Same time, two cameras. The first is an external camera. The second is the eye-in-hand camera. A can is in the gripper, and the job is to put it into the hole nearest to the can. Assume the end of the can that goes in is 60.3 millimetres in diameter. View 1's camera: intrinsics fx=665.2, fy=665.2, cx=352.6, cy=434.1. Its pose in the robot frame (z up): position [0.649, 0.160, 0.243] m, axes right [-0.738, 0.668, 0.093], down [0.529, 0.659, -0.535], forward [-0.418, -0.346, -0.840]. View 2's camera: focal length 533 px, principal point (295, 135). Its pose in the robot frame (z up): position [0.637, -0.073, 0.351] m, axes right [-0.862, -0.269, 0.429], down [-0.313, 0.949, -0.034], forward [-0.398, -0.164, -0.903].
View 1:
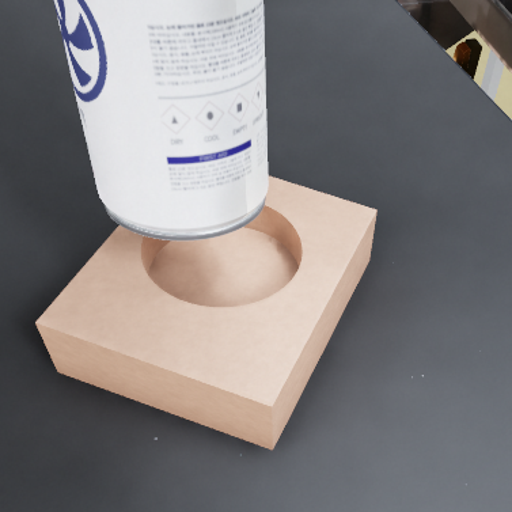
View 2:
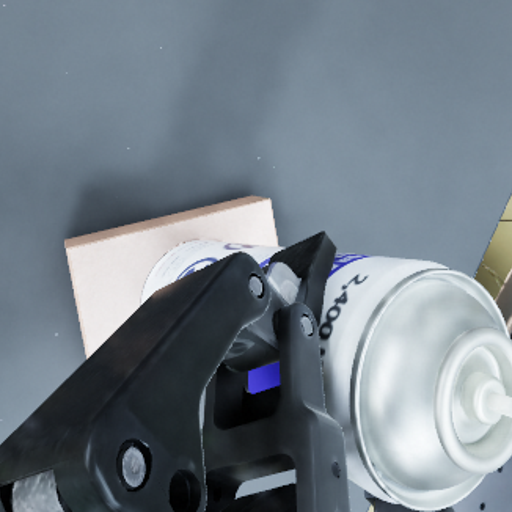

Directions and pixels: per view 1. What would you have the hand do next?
Tilt the can's back end 8.9° toward the viewer, pivoting on its leading end. Shift the can 12 mm to the right and 4 mm away from the viewer. Then guide it straight in.
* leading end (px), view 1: (186, 197)
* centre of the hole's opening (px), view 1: (222, 248)
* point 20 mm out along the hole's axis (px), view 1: (219, 208)
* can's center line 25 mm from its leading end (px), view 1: (178, 130)
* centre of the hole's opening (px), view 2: (201, 295)
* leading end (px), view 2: (195, 299)
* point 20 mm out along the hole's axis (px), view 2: (211, 303)
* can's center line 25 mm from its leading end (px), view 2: (215, 305)
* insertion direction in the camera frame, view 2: [-0.43, 0.03, 0.90]
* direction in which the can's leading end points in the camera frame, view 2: [-0.53, 0.13, 0.84]
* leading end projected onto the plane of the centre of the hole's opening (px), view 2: (182, 286)
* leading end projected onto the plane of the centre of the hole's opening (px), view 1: (194, 257)
